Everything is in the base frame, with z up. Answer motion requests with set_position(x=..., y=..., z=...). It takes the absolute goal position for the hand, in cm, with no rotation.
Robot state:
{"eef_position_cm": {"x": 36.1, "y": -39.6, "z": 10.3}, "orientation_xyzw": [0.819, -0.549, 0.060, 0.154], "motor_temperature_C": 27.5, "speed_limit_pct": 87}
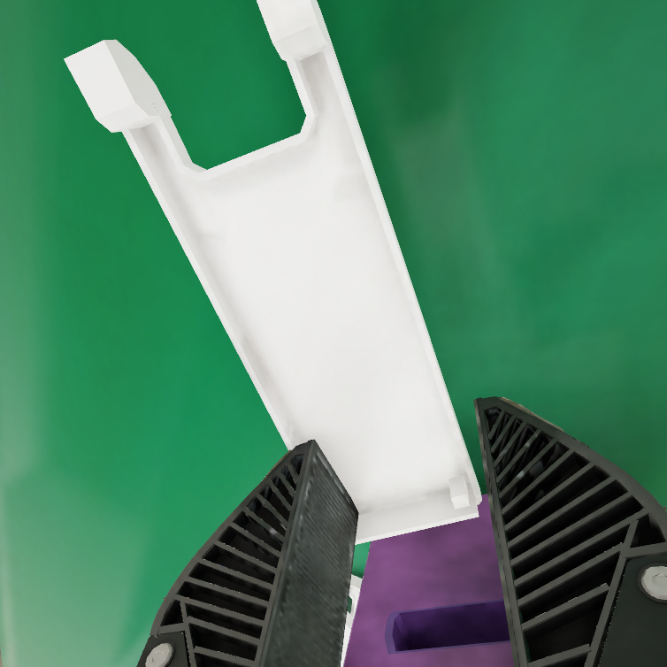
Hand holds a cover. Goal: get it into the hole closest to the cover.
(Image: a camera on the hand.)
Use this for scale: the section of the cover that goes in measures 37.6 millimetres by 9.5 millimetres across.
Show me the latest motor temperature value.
27.5 C
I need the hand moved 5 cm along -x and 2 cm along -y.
set_position(x=31.1, y=-41.6, z=10.3)
